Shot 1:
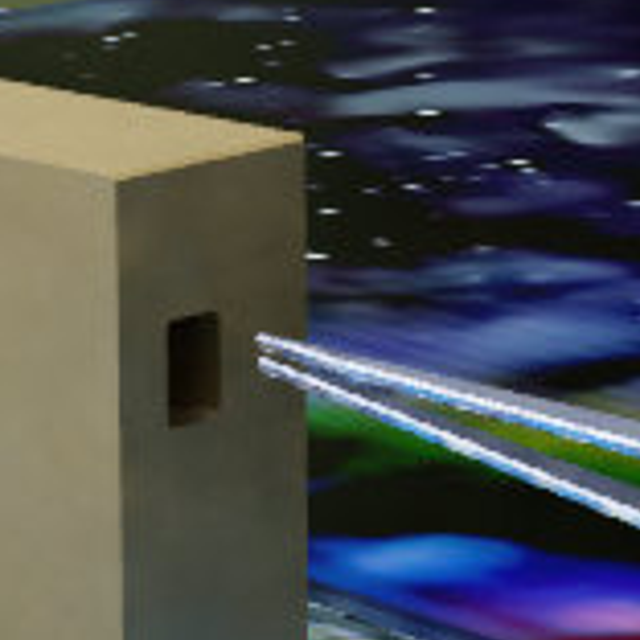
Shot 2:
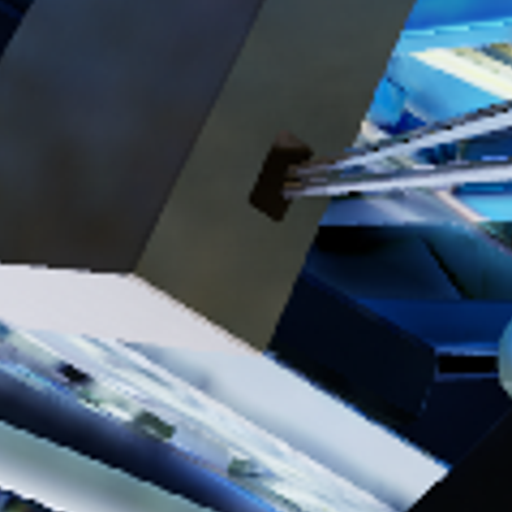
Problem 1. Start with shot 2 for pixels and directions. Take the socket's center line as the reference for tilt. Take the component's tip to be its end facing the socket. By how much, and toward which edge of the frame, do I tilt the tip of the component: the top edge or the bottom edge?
8° toward the top edge
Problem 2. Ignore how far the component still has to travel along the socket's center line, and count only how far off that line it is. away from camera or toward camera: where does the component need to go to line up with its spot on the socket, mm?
away from camera, 2.2 mm
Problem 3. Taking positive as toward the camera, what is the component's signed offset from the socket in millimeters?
+2.2 mm
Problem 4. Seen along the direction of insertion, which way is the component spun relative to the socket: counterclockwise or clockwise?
It's spun counterclockwise.
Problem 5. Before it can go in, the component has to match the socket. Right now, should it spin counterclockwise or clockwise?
clockwise
